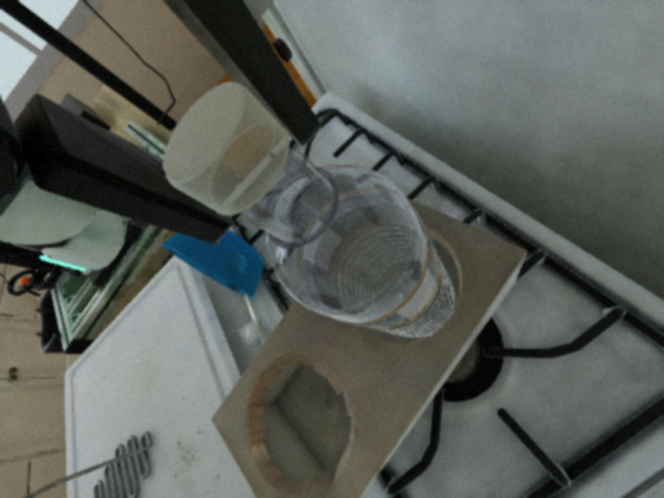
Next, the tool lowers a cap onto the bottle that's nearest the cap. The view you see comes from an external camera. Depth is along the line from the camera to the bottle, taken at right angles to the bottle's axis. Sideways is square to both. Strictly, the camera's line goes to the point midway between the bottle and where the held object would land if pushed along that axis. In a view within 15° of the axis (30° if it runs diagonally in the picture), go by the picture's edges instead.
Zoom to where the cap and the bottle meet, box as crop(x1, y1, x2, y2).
crop(170, 100, 350, 280)
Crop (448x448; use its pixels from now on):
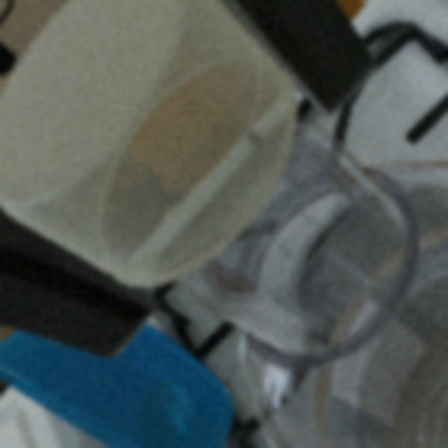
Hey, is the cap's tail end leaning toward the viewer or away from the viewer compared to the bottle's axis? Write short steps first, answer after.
Leading end at [188, 164]
10 mm back along its center line: [107, 100]
If it were straight, that would be at [109, 102]
The difference has a component of 2.6 px away from the viewer
At about 5.76 px/mm, that's 2.6 / 5.76 = 0.5 mm
Its tail end leans asin(0.5 / 10) = 3° that way, so its leading end points toward the viewer
Answer: Away
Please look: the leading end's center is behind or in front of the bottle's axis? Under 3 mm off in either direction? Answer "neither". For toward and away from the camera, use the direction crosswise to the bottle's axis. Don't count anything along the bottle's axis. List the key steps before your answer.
Leading end at [188, 164], bottle at [266, 221]
Gap along the axis ≈ 11.8 mm
Pushed straight on, it lands at [260, 221]
Its miss has a component of 4.2 px away from the viewer
Scale that way ≈ 5.82 px/mm
Offset = 4.2 / 5.82 = 0.7 mm
Answer: neither
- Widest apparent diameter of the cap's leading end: 271 px
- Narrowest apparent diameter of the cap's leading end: 152 px
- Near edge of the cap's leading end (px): [255, 218]
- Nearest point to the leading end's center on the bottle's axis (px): [194, 163]
